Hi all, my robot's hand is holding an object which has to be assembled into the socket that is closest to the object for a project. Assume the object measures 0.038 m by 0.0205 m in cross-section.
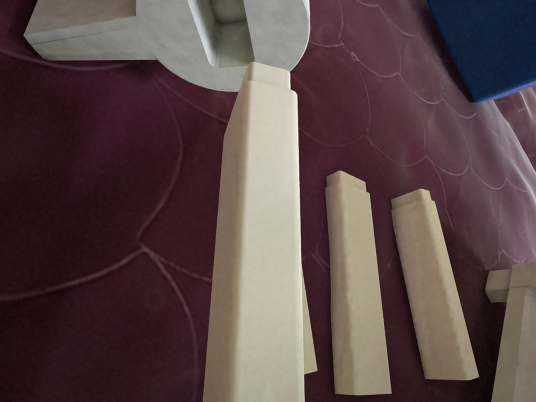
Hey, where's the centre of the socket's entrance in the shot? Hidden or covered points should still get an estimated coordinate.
(224,33)

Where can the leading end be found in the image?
(258,96)

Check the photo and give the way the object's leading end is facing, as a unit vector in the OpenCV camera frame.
[0.01, -0.91, 0.42]

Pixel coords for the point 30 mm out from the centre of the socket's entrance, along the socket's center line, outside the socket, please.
(219,84)

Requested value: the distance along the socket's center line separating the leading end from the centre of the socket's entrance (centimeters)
4.00 cm

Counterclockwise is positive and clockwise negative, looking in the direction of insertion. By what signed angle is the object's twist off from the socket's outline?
-24°

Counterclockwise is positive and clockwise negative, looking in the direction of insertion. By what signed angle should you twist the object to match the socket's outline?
+24°

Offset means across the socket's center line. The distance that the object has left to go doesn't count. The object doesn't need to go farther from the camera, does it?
Yes, it does.

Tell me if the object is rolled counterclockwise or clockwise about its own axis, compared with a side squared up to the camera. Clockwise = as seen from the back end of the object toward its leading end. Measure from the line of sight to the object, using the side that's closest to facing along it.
clockwise

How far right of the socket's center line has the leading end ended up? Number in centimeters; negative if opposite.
+1.62
